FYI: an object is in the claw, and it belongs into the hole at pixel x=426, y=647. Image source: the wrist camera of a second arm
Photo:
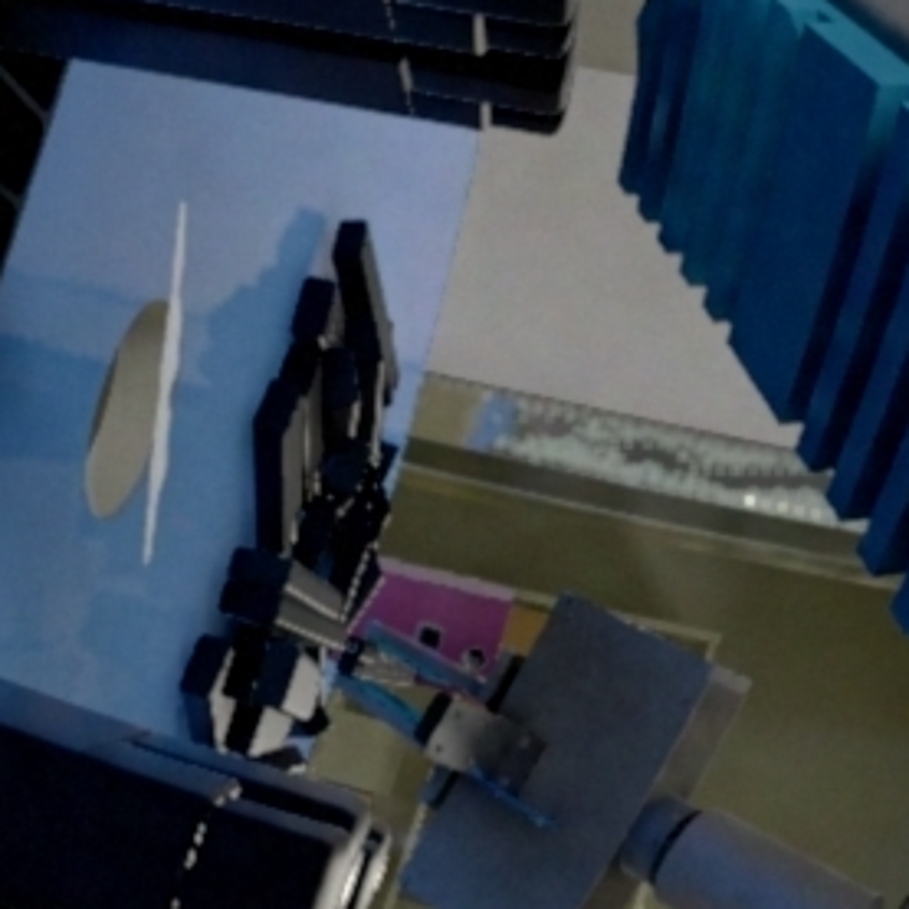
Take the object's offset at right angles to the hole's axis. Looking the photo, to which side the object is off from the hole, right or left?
Left

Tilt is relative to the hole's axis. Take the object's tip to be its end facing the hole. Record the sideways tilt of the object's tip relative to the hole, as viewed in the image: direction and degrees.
Right, 14°

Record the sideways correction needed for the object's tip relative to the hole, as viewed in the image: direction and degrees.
Left, 14°

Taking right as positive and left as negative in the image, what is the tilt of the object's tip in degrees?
14°

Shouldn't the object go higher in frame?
Yes

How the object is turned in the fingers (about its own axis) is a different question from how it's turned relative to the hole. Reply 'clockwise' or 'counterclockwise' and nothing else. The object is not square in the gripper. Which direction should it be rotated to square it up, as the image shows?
clockwise

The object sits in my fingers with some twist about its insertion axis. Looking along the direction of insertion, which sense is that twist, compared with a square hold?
Counterclockwise

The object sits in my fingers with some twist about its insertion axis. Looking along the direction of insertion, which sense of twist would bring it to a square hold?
Clockwise

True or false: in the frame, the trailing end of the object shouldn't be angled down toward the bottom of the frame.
False
